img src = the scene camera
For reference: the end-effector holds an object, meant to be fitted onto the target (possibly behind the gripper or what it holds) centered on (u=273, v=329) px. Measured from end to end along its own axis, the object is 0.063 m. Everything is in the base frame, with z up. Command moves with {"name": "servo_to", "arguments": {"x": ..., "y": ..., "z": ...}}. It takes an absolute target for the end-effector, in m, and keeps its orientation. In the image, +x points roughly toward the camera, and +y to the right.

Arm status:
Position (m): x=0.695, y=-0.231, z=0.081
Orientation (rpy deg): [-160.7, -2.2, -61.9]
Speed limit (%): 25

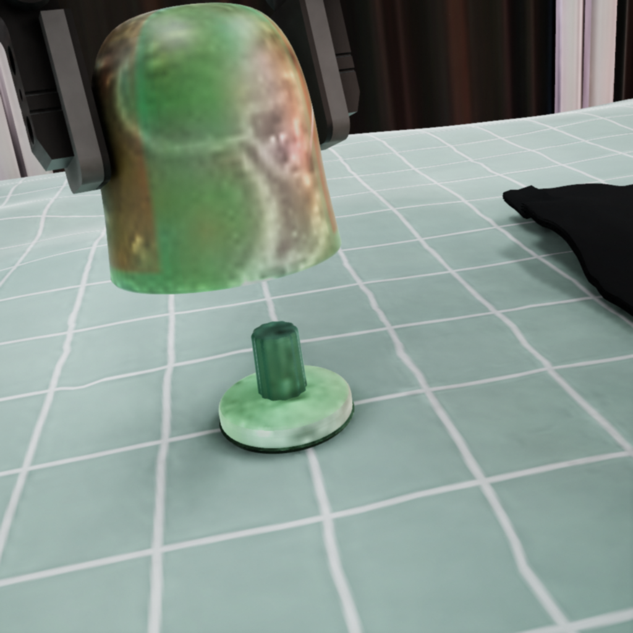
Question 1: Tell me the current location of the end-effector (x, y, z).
x=0.695, y=-0.231, z=0.081
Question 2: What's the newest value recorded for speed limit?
25%
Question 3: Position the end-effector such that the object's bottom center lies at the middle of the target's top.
{"name": "servo_to", "arguments": {"x": 0.691, "y": -0.222, "z": 0.059}}
